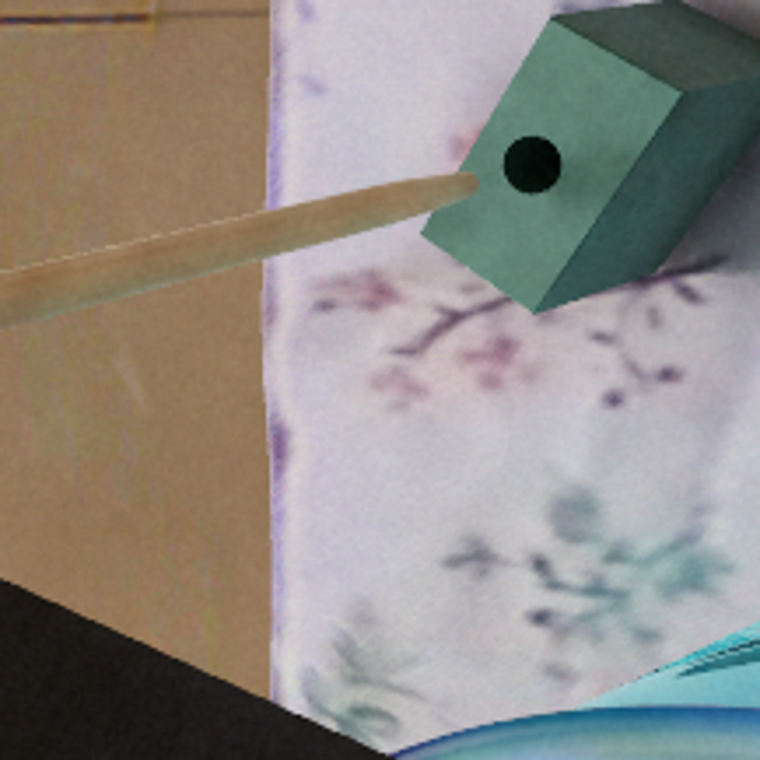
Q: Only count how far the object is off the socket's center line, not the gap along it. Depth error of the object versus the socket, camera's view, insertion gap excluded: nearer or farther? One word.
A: farther

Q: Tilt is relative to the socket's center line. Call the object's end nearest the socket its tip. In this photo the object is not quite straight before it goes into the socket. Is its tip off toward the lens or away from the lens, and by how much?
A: Away from the lens, 4.2°

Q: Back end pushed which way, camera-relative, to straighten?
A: Away from the camera.

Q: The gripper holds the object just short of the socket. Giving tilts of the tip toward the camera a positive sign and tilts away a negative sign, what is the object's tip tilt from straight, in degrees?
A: -4.2°
